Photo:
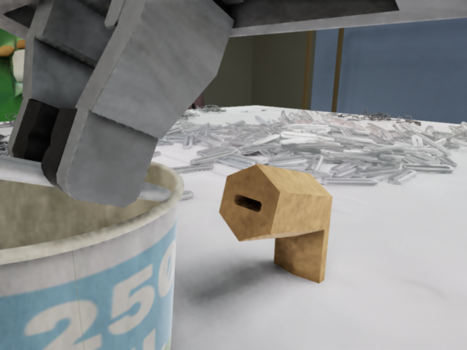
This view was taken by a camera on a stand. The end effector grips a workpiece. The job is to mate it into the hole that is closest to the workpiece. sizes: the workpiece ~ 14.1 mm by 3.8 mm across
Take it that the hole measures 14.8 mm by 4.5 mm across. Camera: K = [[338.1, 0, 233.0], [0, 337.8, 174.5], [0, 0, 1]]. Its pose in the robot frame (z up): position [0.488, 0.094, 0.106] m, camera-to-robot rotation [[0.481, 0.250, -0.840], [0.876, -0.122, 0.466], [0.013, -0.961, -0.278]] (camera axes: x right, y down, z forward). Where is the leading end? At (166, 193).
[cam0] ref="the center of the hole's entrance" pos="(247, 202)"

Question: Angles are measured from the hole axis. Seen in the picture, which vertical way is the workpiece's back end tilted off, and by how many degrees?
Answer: Up, 4.9°

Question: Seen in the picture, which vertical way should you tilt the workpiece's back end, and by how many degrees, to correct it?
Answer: Down, 4.9°

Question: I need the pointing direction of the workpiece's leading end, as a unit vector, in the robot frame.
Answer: [-0.28, 0.89, -0.37]

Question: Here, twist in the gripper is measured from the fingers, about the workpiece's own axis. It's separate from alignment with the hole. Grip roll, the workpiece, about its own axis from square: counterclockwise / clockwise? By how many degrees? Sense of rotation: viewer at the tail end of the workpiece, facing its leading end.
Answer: 0.5 degrees counterclockwise

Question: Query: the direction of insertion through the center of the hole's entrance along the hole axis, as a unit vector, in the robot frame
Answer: [-0.31, 0.91, -0.29]

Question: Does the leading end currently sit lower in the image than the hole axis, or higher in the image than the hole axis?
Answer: Higher

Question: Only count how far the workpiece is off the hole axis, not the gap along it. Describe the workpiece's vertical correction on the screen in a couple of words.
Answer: Move it down

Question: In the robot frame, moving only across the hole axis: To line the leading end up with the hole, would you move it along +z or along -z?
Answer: -z

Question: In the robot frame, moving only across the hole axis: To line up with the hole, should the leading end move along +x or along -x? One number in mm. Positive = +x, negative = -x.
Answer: 0

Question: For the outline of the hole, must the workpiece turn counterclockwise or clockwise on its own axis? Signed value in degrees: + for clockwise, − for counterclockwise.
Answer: +0.6
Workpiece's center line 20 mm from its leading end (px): (111, 184)
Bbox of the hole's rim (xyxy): [234, 194, 261, 212]
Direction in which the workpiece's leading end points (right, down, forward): [0.64, 0.17, 0.75]
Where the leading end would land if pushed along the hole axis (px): (248, 198)
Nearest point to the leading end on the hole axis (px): (165, 199)
